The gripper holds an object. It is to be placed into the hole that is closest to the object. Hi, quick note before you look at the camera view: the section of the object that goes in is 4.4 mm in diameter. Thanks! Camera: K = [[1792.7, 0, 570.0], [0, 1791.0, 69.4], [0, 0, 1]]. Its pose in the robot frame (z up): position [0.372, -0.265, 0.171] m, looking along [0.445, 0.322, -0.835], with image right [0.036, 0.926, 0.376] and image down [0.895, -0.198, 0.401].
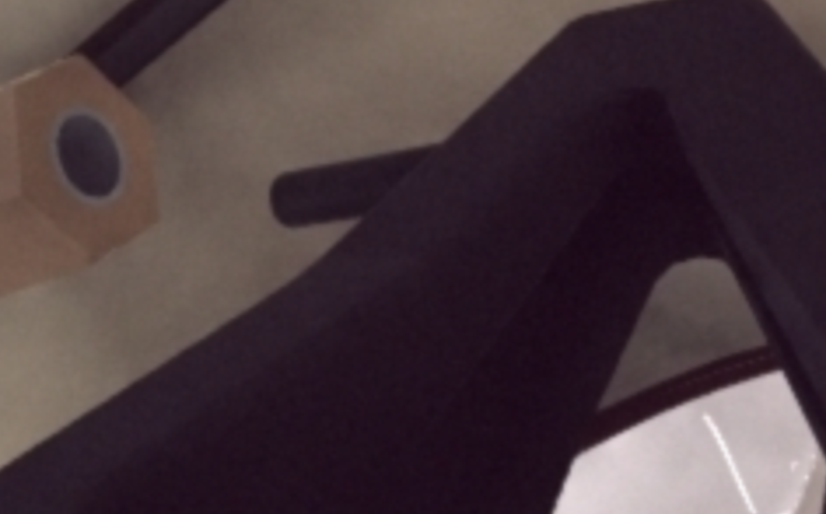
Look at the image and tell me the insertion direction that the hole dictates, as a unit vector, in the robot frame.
[0.43, -0.71, -0.56]
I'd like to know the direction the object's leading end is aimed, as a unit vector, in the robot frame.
[0.26, -0.81, -0.53]
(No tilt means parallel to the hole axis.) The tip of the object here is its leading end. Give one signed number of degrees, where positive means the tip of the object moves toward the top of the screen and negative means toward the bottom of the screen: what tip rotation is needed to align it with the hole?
-8.3
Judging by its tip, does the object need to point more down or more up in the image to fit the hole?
down
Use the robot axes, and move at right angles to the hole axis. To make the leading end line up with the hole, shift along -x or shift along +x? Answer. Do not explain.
-x
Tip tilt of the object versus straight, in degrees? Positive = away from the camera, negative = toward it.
-8.2°
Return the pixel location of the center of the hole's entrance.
(89, 155)
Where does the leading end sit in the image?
(277, 202)
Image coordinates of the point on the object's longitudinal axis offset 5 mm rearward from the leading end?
(338, 191)
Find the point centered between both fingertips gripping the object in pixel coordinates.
(678, 46)
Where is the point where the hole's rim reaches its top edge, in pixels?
(74, 115)
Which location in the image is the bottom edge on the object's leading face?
(284, 230)
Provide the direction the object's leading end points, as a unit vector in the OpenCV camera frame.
[-0.94, 0.18, 0.29]
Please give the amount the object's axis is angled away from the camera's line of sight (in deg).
63.0
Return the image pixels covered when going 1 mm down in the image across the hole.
13.0
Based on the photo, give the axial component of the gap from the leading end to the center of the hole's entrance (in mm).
14
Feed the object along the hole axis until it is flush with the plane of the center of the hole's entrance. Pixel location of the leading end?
(133, 251)
